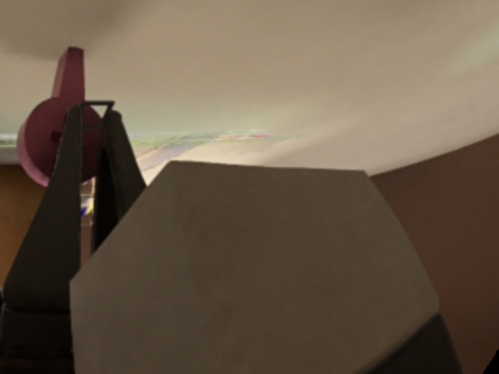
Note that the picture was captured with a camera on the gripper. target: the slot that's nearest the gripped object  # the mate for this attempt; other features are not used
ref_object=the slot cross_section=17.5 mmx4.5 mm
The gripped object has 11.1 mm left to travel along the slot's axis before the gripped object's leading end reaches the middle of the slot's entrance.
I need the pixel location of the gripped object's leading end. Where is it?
(87, 127)

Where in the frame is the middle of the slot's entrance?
(69, 138)

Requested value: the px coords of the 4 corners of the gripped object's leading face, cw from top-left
(71, 127), (102, 126), (103, 128), (72, 128)

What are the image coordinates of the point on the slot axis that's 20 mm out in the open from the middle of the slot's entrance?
(87, 126)

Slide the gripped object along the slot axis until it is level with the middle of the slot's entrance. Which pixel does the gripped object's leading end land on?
(77, 134)

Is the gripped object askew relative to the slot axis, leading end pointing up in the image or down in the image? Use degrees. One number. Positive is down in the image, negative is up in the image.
14.8

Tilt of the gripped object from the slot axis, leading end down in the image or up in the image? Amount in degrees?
14.8 deg down

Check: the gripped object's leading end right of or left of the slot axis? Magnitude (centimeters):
0.41 cm right

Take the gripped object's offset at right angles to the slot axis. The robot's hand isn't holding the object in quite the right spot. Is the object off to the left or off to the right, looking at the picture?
It's off to the right.

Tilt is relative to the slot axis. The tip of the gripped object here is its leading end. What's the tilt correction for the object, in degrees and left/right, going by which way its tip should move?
11.4° left

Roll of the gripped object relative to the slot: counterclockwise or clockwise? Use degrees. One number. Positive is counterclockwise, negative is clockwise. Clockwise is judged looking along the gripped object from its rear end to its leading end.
7.9

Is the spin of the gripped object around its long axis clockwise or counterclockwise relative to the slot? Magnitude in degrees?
7.9 deg counterclockwise

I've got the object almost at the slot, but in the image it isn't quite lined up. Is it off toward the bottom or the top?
top

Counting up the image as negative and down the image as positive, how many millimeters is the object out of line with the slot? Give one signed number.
-2.7 mm

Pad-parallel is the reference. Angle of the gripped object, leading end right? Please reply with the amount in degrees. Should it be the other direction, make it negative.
0.0

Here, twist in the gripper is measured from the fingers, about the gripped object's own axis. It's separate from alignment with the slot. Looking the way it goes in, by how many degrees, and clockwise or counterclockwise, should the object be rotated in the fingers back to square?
It should be rotated 9.8° clockwise back to square.

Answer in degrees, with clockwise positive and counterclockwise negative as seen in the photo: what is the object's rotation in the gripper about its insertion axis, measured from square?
-9.8°
